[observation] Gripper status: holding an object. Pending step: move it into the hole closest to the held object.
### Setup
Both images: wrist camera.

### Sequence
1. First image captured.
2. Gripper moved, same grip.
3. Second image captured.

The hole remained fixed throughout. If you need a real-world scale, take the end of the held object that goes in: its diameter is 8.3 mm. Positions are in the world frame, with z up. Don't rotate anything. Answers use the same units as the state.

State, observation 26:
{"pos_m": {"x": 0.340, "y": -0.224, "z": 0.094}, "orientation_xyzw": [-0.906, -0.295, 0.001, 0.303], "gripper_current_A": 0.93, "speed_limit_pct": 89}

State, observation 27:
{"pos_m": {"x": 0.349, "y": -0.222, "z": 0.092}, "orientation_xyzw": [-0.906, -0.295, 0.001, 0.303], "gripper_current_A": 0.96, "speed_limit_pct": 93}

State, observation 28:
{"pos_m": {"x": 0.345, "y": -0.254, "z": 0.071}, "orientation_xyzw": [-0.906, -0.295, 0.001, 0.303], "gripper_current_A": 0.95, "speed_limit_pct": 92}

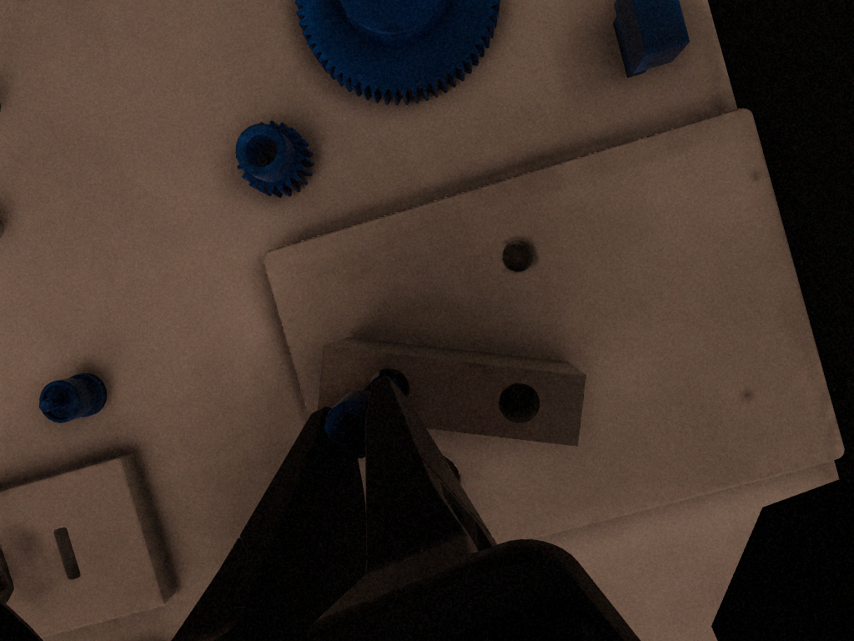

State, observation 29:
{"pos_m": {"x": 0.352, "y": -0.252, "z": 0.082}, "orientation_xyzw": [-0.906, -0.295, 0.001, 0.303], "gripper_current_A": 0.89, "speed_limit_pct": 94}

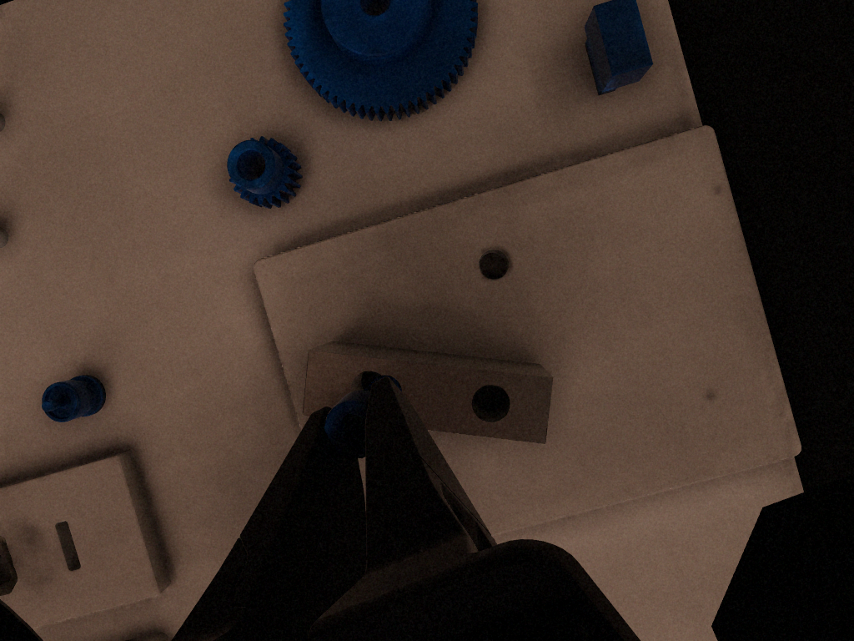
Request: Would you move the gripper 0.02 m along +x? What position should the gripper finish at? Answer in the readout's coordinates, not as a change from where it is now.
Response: {"x": 0.372, "y": -0.252, "z": 0.082}
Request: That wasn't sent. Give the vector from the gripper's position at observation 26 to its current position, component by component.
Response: {"x": 0.012, "y": -0.028, "z": -0.012}
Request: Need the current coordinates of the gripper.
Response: {"x": 0.352, "y": -0.252, "z": 0.082}
